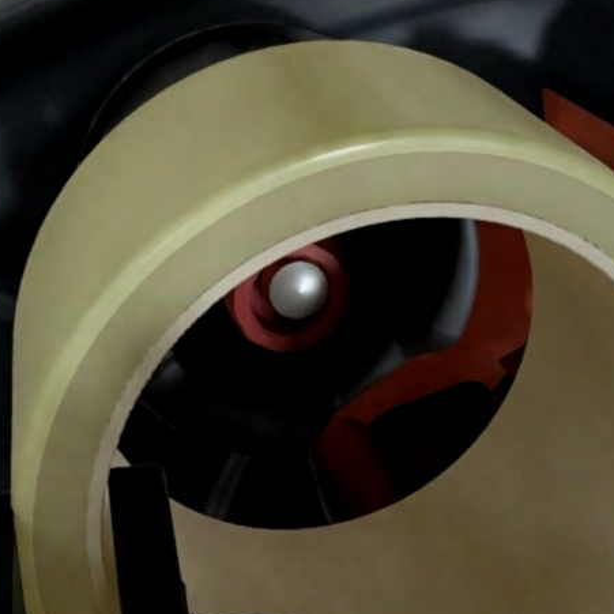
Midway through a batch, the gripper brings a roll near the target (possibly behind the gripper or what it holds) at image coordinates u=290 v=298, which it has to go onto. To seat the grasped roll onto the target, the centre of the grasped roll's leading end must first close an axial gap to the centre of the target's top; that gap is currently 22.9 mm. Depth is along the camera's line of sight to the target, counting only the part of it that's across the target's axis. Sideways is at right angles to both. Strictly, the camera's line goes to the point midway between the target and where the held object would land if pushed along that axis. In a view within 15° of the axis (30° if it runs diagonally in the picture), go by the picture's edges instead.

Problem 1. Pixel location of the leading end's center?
(316, 325)
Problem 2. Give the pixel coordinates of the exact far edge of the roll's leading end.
(420, 547)
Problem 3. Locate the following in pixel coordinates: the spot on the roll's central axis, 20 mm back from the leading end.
(347, 386)
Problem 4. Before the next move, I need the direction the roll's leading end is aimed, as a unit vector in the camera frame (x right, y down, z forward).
[-0.19, -0.23, 0.95]
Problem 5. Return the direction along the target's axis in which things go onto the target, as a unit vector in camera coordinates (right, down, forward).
[-0.16, -0.18, 0.97]
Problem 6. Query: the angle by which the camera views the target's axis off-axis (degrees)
25
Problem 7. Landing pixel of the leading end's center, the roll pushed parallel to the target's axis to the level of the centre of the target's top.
(290, 273)
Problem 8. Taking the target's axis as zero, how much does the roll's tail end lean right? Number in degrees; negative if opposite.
1
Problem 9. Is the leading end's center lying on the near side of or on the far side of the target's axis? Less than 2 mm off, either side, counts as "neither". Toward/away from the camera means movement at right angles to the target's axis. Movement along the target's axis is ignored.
Near side
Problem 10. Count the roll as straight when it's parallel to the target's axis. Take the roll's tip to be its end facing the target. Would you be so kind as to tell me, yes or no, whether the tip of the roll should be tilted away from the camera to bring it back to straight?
Yes
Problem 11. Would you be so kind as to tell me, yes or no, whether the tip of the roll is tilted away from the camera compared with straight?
No
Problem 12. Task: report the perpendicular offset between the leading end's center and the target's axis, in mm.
4.9
